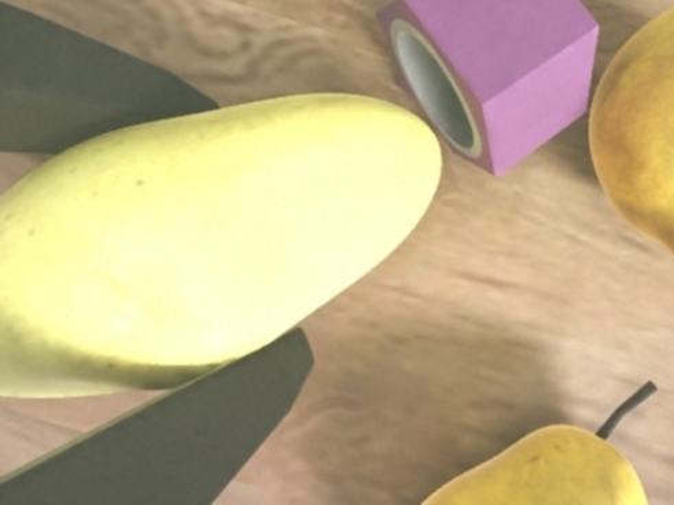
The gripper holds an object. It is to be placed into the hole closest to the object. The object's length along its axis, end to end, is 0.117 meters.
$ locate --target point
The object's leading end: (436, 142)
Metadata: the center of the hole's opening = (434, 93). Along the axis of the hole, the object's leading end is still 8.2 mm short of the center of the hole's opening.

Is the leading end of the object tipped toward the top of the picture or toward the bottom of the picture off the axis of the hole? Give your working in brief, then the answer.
Leading end at (436, 142)
50 mm back along its center line: (253, 216)
If it were straight, that would be at (273, 254)
The difference has a component of 42.7 px toward the top of the picture
At about 4.08 px/mm, that's 42.7 / 4.08 = 10.5 mm
Its rear end leans asin(10.5 / 50) = 12° that way, so its leading end points toward the bottom of the picture
=> down
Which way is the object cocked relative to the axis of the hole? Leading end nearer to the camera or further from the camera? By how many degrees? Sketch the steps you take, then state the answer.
If it were straight, the object would be seen about 78° from end-on
It's seen about 80° from end-on
Its rear end leans 80 - 78 = 2° further from the camera, so its leading end points nearer to the camera
=> nearer, 2°
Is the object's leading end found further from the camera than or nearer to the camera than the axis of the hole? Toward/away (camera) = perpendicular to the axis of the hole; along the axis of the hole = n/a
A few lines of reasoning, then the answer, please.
Leading end at (436, 142), hole at (434, 93)
Gap along the axis ≈ 8.2 mm
Pushed straight in, it lands at (461, 125)
Its miss has a component of 5.6 px nearer to the camera
Scale that way ≈ 0.99 px/mm
Offset = 5.6 / 0.99 = 5.7 mm
=> nearer
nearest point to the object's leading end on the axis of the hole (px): (410, 109)
